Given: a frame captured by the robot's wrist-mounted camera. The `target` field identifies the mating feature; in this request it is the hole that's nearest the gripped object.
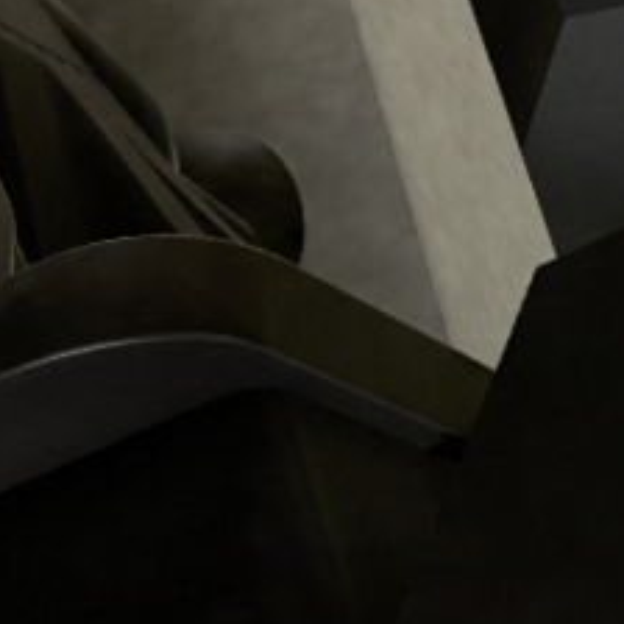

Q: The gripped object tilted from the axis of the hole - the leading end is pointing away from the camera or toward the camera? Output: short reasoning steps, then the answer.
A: Leading end at [226, 252]
10 mm back along its center line: [173, 219]
If it were straight, that would be at [178, 224]
The difference has a component of 6.1 px away from the camera
At about 8.48 px/mm, that's 6.1 / 8.48 = 0.7 mm
Its rear end leans asin(0.7 / 10) = 4° that way, so its leading end points toward the camera
Answer: toward
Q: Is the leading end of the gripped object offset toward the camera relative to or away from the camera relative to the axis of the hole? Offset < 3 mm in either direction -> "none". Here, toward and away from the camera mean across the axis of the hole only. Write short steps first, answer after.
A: Leading end at [226, 252], hole at [199, 238]
Gap along the axis ≈ 17.8 mm
Pushed straight in, it lands at [304, 297]
Its miss has a component of 120.6 px toward the camera
Scale that way ≈ 7.8 px/mm
Offset = 120.6 / 7.8 = 15.5 mm
Answer: toward
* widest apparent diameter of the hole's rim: 232 px
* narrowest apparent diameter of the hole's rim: 197 px
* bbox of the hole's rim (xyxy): [101, 127, 304, 354]
